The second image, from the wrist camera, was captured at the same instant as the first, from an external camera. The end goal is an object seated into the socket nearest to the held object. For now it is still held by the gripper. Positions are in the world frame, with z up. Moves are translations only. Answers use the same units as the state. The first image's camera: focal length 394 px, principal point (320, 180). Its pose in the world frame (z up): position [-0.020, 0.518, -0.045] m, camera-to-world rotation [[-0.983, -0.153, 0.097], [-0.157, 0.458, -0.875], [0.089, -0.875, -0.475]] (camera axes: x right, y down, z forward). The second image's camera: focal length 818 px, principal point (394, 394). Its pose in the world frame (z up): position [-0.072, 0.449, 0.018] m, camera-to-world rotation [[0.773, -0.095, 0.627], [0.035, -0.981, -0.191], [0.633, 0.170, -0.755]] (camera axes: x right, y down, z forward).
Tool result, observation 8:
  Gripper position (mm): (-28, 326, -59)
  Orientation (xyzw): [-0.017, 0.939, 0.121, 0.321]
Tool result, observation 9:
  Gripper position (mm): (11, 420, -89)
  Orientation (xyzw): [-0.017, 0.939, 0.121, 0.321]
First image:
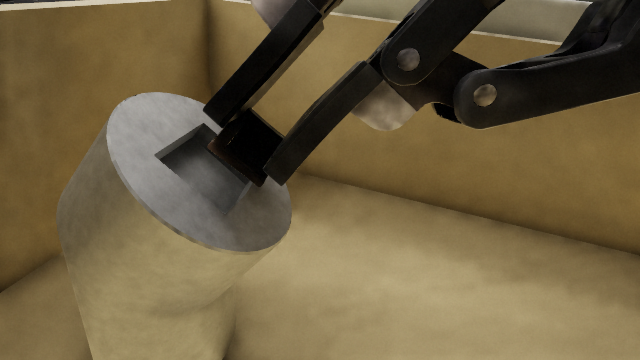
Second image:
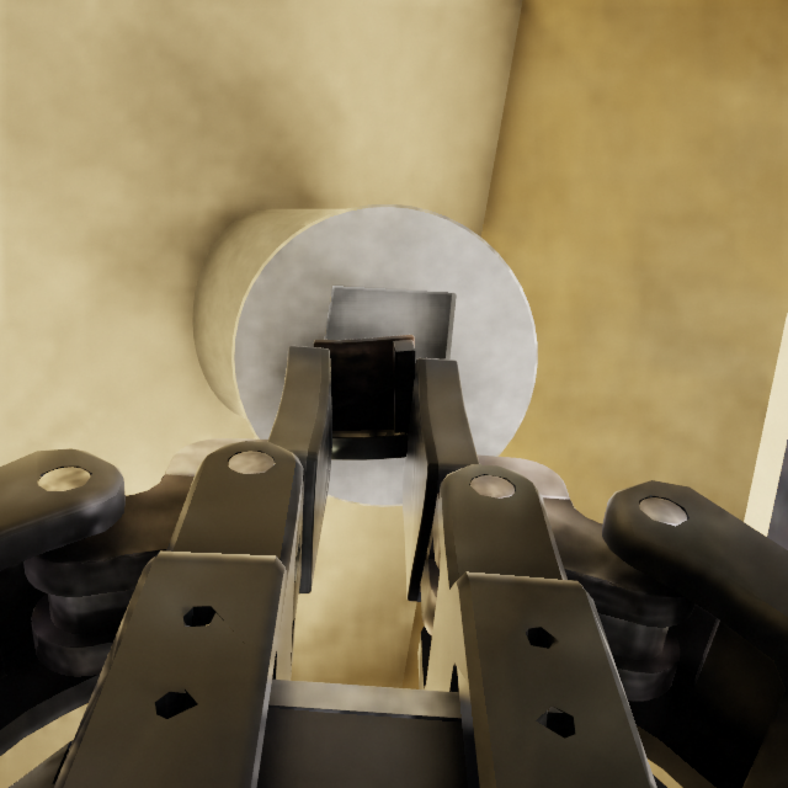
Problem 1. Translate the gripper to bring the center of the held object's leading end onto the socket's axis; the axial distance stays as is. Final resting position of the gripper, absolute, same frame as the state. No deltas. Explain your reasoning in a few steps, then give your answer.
Now at (11, 420, -89)
Move by (3, 5, 2)
x: 11 + 3 = 14
y: 420 + 5 = 425
z: -89 + 2 = -87
Answer: (14, 425, -87)
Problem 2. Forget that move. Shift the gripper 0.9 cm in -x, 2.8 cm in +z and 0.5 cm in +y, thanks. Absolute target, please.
(2, 425, -61)
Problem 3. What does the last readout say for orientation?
[-0.017, 0.939, 0.121, 0.321]
